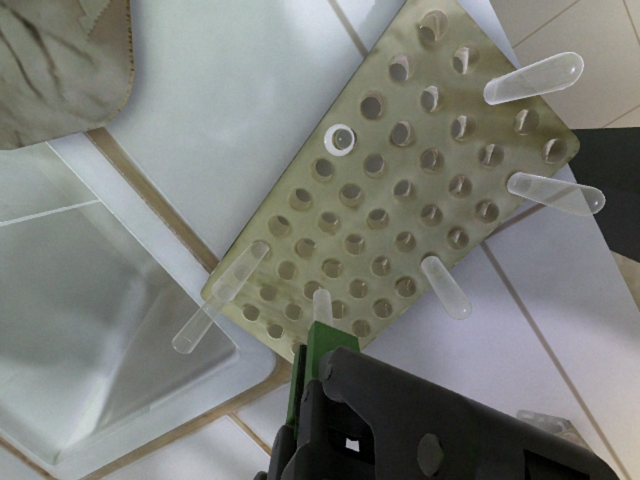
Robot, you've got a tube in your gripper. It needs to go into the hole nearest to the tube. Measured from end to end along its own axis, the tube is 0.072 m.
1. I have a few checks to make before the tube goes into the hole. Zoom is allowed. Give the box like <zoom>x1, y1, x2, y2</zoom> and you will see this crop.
<zoom>270, 270, 370, 370</zoom>
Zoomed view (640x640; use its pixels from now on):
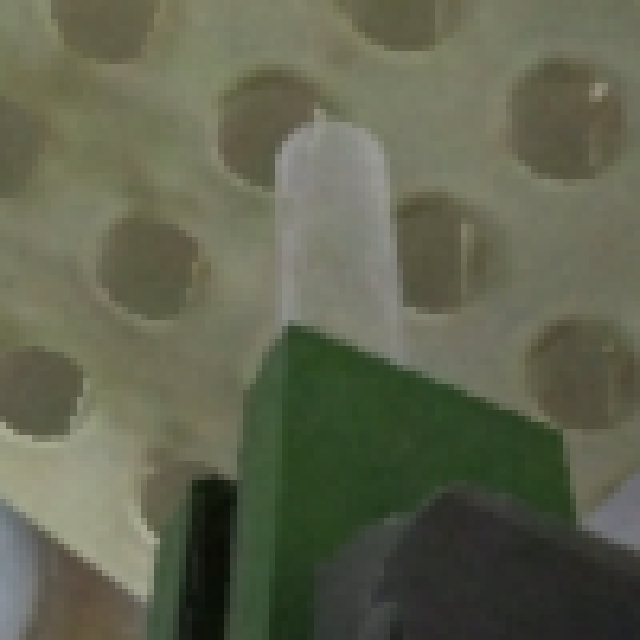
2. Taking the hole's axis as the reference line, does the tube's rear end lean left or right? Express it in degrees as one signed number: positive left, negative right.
-7.0
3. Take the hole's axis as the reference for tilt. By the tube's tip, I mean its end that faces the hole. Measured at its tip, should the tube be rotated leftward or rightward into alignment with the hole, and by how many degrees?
Rightward, 7.0°
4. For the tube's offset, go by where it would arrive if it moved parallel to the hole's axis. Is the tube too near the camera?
No
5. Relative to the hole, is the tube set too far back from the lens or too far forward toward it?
Too far back from the lens, 1.1 mm.
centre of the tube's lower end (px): (330, 166)
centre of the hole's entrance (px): (274, 138)
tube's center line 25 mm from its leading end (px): (340, 316)
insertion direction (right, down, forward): [0.09, -0.34, 0.94]
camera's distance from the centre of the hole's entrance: 19.1 cm
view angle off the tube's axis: 31.4 deg
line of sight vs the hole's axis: 30.7 deg
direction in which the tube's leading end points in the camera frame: [-0.03, -0.35, 0.94]
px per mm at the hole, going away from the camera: 8.6
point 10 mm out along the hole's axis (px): (262, 190)
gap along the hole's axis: 0.0013 m
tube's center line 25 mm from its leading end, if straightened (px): (305, 313)
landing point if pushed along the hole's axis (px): (331, 160)
